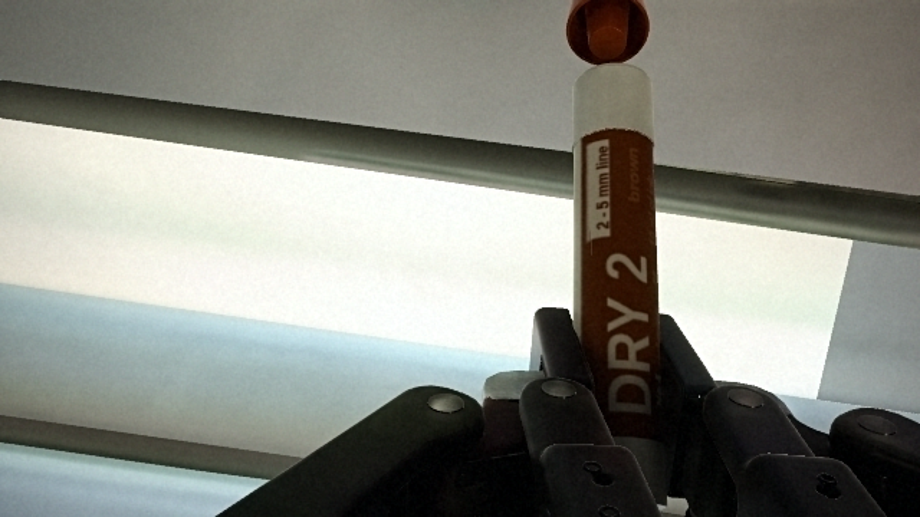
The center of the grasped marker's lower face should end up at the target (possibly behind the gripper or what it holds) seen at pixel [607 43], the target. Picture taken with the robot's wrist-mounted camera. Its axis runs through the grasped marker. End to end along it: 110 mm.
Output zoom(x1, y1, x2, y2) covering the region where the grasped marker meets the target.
zoom(510, 0, 720, 210)
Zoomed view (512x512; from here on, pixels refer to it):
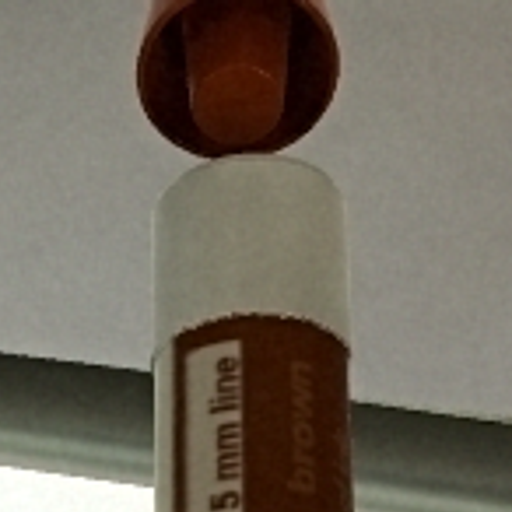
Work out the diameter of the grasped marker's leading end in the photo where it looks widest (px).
196
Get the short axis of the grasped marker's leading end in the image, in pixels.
111
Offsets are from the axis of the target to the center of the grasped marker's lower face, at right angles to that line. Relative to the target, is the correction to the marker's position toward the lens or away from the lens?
Toward the lens
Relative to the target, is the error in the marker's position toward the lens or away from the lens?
Away from the lens
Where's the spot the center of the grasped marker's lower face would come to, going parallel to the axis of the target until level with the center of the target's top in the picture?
(246, 170)
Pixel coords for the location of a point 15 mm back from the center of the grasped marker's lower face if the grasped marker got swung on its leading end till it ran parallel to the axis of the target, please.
(250, 306)
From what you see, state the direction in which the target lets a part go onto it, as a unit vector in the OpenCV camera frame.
[0.12, -0.73, 0.68]
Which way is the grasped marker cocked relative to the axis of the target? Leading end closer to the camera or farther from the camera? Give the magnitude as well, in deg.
21° closer
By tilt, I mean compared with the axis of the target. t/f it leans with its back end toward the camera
false
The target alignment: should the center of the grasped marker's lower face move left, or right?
Left
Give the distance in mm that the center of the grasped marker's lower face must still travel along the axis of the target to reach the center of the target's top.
6.2 mm
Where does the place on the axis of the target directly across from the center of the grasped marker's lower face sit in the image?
(238, 143)
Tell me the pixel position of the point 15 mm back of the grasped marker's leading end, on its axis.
(251, 348)
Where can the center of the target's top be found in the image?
(237, 106)
